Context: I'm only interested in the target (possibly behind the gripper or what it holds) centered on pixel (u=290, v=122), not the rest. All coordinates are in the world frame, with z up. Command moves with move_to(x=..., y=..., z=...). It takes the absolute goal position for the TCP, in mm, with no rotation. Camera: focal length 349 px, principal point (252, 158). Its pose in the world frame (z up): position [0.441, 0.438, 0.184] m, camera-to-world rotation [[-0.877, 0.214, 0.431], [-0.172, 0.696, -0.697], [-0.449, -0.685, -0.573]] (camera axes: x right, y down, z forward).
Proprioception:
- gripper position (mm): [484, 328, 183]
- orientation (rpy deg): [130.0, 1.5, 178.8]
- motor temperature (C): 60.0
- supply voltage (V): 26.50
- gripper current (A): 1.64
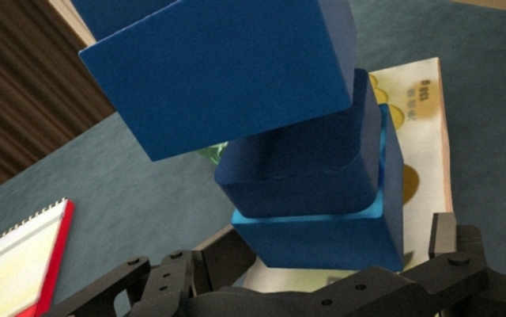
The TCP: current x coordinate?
484 mm
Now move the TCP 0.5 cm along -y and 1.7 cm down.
move_to(x=484, y=323, z=166)
